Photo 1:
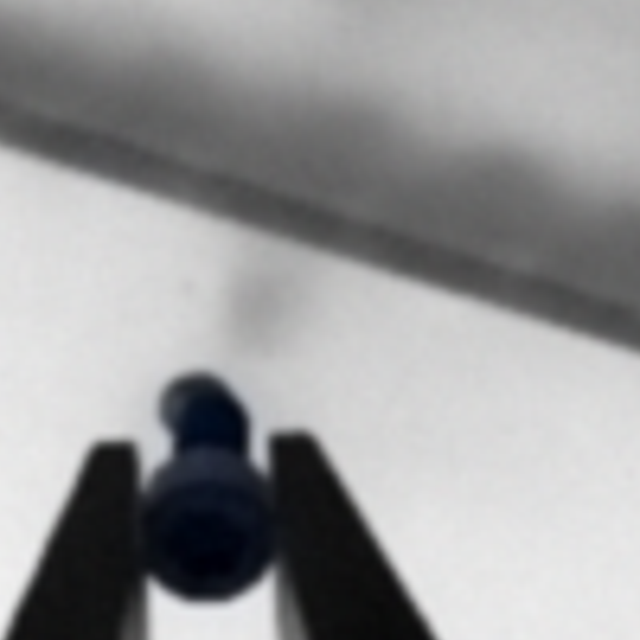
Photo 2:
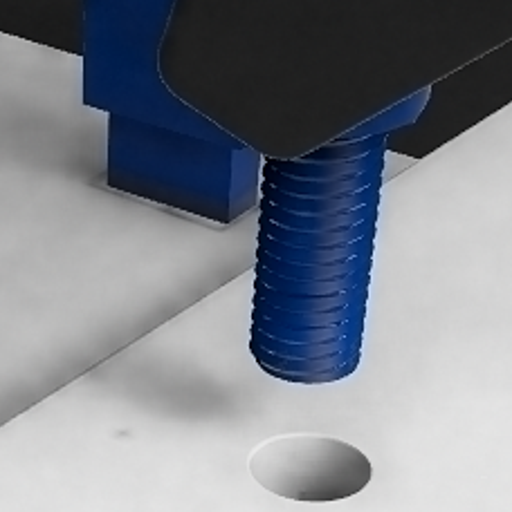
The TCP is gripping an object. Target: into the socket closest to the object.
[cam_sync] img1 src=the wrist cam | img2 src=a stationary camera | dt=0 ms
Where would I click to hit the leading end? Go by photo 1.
[212, 423]
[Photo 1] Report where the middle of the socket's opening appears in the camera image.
[197, 409]
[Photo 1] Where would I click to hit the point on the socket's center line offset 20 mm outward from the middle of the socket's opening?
[196, 483]
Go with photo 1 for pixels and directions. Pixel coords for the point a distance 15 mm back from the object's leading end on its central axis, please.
[209, 481]
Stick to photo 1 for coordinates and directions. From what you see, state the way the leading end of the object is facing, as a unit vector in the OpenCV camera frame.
[0.04, -0.40, 0.91]
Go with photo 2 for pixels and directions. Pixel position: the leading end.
[304, 354]
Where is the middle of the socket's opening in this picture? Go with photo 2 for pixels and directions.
[310, 465]
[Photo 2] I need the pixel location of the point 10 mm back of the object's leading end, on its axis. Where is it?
[316, 235]
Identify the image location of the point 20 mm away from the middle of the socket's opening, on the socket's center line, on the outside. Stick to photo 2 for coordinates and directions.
[338, 230]
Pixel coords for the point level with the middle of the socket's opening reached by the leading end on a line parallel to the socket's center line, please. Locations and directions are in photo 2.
[293, 449]
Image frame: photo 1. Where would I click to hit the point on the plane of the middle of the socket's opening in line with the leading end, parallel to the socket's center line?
[212, 394]
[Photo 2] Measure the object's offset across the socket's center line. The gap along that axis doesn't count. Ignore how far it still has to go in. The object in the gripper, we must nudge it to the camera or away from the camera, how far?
To the camera, 2.1 mm.
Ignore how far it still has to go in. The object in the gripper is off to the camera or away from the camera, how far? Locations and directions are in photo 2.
Away from the camera, 2.1 mm.
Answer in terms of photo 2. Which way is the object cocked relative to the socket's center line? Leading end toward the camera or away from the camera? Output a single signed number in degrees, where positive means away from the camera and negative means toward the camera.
1.1
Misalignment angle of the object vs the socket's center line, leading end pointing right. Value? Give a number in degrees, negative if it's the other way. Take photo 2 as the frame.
0.6
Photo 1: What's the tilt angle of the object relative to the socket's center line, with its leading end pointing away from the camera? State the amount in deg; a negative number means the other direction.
0.3
